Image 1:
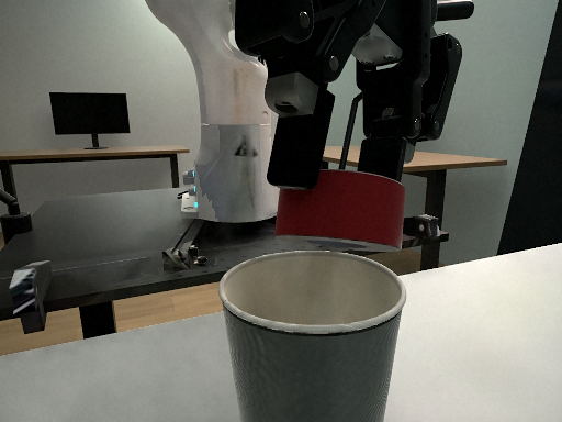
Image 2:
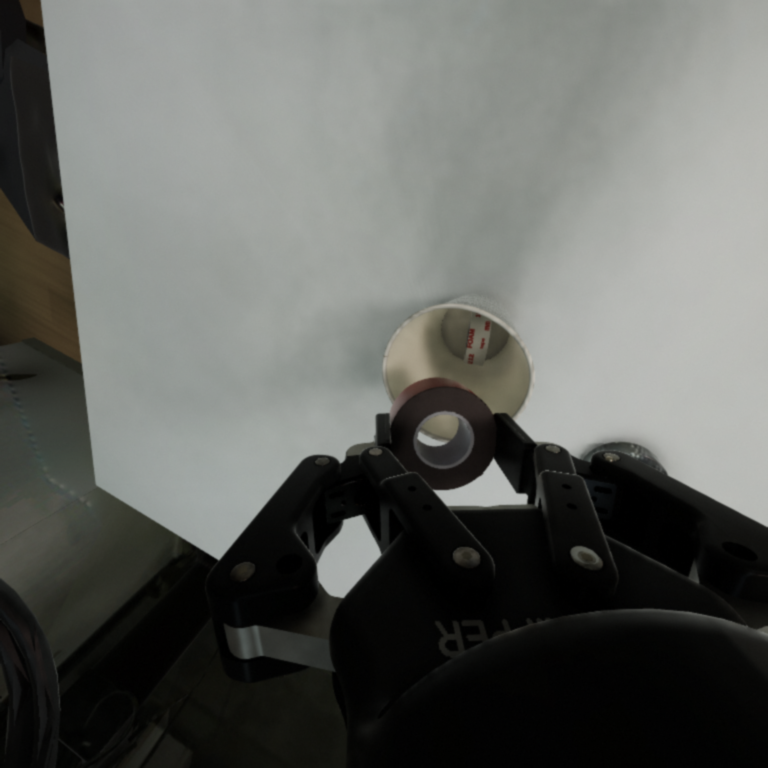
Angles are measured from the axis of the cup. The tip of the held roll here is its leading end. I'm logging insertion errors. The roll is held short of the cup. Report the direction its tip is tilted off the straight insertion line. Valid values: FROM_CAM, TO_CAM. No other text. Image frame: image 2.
FROM_CAM
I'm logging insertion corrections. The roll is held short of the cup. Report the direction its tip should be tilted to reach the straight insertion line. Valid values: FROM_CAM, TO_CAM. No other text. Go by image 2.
TO_CAM
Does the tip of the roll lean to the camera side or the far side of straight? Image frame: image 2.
It leans to the far side, by 17°.
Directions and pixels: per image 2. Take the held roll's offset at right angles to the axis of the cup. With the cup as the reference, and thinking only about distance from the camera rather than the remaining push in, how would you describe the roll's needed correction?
Closer to the camera
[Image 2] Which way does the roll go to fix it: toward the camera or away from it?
Toward the camera, 19 mm.
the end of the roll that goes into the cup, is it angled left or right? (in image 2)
left
